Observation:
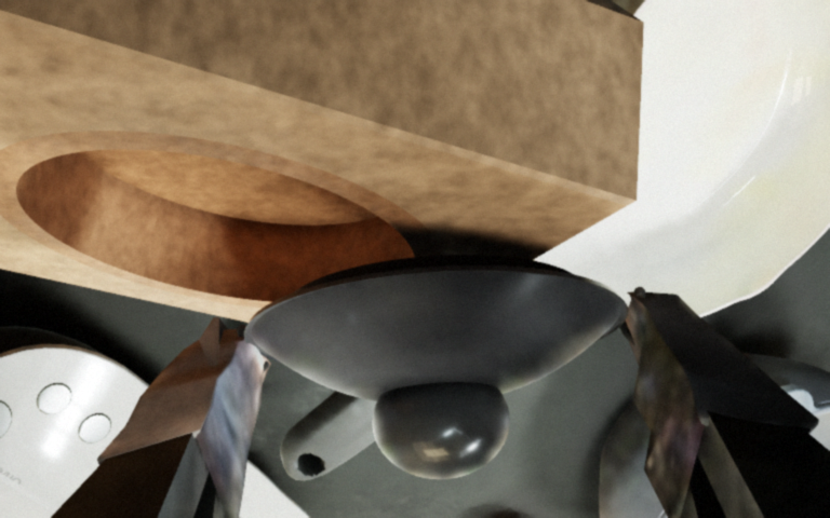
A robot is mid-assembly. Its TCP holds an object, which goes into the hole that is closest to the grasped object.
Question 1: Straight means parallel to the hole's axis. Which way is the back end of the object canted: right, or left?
It's canted right.

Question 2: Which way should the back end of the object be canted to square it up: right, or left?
It should be canted left.

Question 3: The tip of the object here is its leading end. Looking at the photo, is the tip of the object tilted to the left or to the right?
To the left.

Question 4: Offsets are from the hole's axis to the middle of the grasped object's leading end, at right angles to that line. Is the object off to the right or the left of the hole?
It's off to the right.
